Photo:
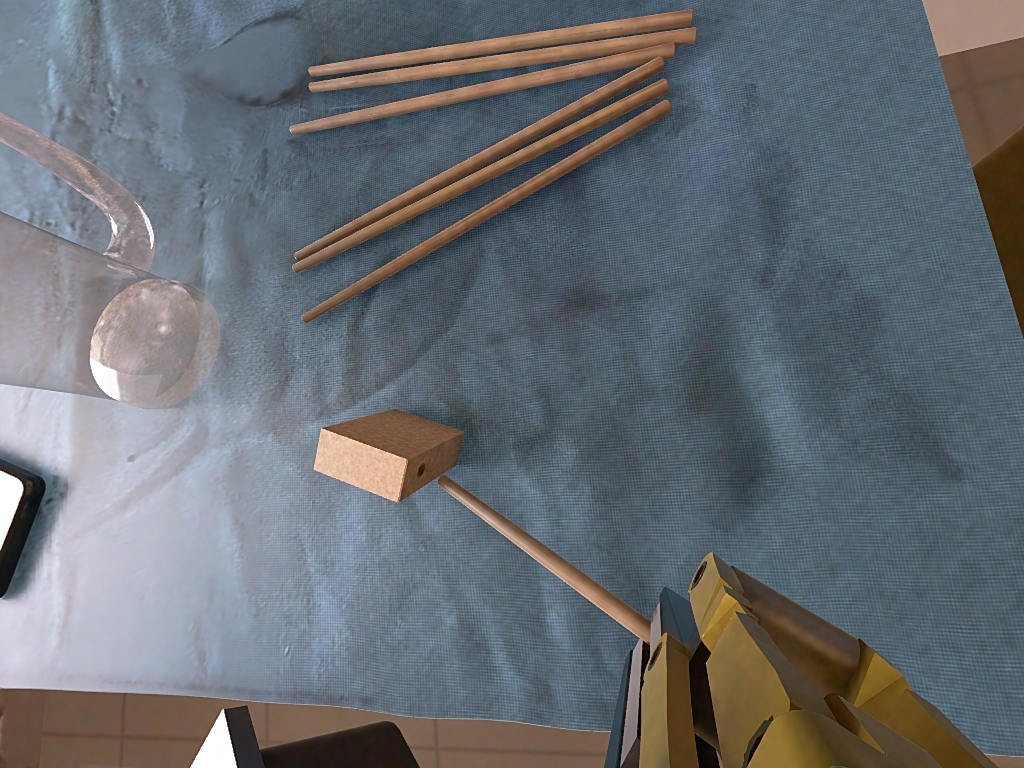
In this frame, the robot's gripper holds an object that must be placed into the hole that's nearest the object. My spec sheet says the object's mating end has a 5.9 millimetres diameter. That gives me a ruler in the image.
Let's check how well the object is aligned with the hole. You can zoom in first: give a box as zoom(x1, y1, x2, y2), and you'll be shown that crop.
zoom(390, 440, 490, 540)
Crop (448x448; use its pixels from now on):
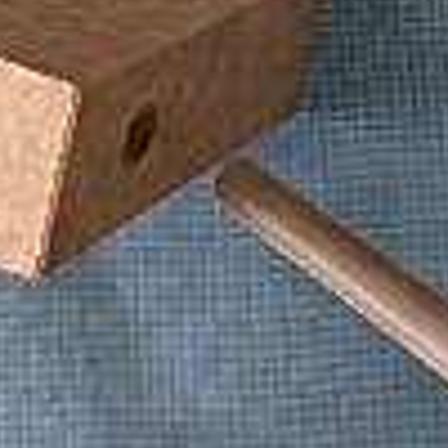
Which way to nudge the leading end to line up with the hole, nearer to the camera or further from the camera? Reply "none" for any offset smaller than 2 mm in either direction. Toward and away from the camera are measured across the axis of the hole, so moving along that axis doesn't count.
Nearer
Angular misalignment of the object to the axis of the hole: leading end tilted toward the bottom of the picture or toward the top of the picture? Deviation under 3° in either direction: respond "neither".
Up
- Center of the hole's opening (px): (140, 135)
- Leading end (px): (228, 175)
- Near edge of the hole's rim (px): (127, 131)
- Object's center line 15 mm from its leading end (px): (339, 256)
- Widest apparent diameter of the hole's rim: 71 px
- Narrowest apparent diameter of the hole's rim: 26 px
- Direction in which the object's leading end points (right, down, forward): [-0.78, -0.42, 0.47]
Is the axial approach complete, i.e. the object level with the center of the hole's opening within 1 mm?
No
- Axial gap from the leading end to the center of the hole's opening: 6.7 mm
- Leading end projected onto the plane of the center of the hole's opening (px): (168, 153)
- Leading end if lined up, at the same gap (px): (202, 158)
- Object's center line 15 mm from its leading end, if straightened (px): (365, 225)
